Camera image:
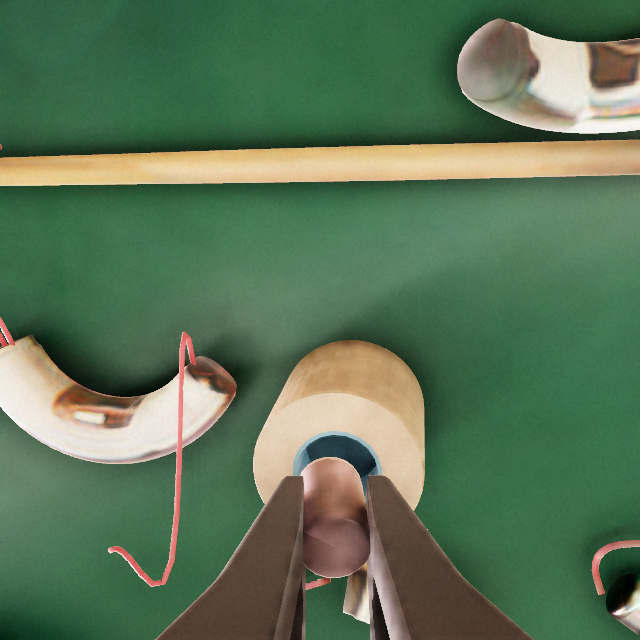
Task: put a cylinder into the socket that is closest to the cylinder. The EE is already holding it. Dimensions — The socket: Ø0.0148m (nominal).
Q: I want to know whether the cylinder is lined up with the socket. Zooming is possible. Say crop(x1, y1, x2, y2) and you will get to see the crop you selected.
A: crop(220, 360, 470, 610)
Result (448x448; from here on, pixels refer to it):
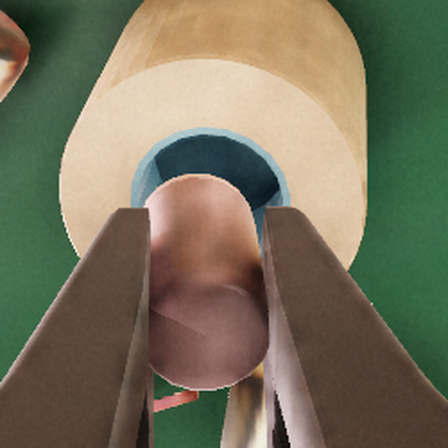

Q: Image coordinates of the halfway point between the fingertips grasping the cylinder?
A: [207, 262]

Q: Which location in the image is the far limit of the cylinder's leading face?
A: [183, 273]

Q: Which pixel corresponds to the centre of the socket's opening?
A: [210, 201]

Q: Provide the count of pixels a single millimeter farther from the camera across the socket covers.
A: 8.9

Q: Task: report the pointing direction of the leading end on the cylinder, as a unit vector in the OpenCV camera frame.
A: [-0.03, -0.27, 0.96]

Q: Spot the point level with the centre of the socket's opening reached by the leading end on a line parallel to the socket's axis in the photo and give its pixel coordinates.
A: [208, 173]

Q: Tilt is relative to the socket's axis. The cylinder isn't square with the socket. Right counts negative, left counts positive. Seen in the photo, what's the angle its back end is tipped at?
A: -9°

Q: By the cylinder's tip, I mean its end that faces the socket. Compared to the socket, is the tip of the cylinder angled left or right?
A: Left.

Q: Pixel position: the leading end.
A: [195, 222]

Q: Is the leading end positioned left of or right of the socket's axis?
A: Left

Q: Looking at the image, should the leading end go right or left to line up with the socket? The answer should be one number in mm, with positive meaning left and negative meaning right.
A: -0.9

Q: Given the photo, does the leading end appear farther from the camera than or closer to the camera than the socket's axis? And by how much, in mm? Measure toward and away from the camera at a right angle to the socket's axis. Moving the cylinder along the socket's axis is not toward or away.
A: Closer, 3.0 mm

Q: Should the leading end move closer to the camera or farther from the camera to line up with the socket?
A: Farther

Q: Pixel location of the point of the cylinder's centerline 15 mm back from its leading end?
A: [203, 309]

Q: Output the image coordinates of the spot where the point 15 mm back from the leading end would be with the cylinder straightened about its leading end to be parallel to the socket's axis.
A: [174, 307]

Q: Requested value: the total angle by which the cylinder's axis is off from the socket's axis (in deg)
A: 9 deg
